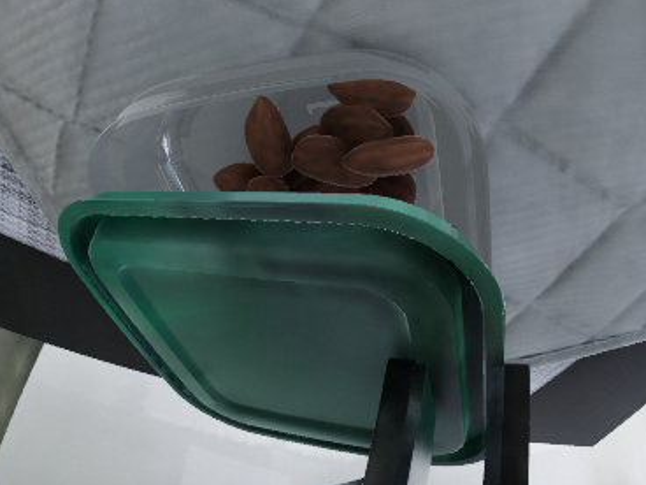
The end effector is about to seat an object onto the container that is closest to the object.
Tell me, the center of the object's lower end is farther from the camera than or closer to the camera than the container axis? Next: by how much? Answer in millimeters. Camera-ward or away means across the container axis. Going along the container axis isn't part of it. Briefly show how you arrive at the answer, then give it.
Leading end at (290, 343), container at (300, 270)
Gap along the axis ≈ 14.3 mm
Pushed straight on, it lands at (297, 295)
Its miss has a component of 25.2 px farther from the camera
Scale that way ≈ 2.98 px/mm
Offset = 25.2 / 2.98 = 8.5 mm
Final answer: farther, 8.5 mm
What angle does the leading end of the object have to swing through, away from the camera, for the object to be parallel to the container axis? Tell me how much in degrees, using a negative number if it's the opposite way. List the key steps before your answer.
If it were straight, the object would be seen about 53° from end-on
It's seen about 62° from end-on
Its rear end leans 62 - 53 = 9° farther from the camera, so its leading end points closer to the camera
Final answer: 9
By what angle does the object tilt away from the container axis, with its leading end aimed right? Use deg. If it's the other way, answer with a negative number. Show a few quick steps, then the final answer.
Leading end at (290, 343)
10 mm back along its center line: (275, 382)
If it were straight, that would be at (285, 382)
The difference has a component of 9.9 px left
At about 4.81 px/mm, that's 9.9 / 4.81 = 2.1 mm
Its rear end leans asin(2.1 / 10) = 12° that way, so its leading end points right
Final answer: 12
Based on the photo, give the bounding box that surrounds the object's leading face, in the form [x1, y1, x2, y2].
[55, 190, 489, 448]
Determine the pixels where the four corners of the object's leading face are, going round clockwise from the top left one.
(55, 190), (489, 195), (489, 448), (211, 402)
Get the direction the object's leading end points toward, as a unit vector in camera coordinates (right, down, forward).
[0.20, -0.71, 0.68]
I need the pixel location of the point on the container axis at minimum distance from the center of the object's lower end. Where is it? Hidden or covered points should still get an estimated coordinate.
(292, 319)
